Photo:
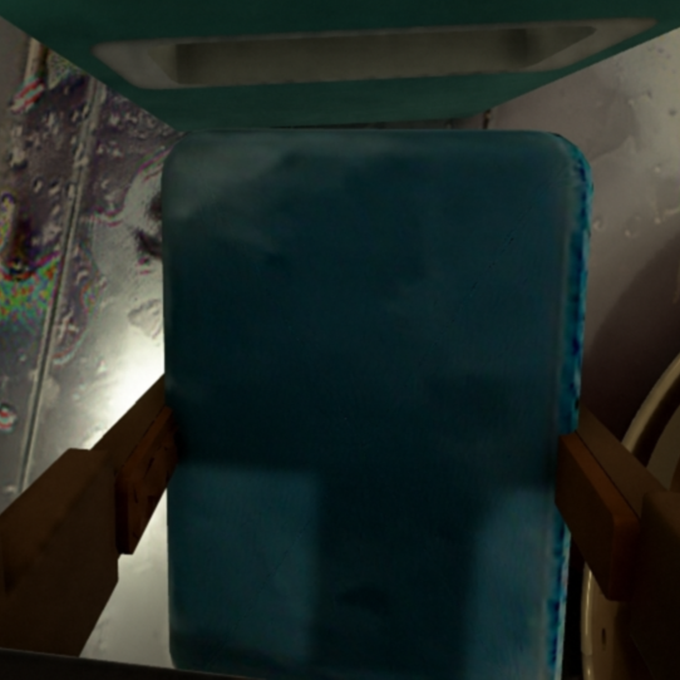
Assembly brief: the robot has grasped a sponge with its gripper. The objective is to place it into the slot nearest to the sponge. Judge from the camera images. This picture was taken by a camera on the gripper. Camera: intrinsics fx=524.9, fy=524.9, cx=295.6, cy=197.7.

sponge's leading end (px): [367, 130]
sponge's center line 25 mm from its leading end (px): [364, 262]
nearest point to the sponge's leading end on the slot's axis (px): [367, 130]

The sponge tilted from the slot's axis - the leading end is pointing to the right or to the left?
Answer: right

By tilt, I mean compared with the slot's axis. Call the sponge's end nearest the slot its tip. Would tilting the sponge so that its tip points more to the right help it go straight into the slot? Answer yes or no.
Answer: no
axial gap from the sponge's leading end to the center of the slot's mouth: 13 mm
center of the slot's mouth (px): [364, 58]
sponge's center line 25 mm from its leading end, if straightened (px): [374, 264]

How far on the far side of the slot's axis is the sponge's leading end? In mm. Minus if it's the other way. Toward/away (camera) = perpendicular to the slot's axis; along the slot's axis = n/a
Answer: 0

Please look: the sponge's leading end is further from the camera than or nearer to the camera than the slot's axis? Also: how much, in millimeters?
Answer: 0 mm
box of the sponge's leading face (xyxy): [179, 127, 574, 132]

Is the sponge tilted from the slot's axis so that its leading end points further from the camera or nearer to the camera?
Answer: nearer
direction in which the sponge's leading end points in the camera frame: [0.01, -0.99, -0.10]
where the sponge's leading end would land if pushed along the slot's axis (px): [363, 58]

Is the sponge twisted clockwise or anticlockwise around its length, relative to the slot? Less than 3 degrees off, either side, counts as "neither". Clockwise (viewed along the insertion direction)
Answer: anticlockwise

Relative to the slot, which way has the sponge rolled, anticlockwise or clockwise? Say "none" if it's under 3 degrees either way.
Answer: anticlockwise
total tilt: 6.8 degrees
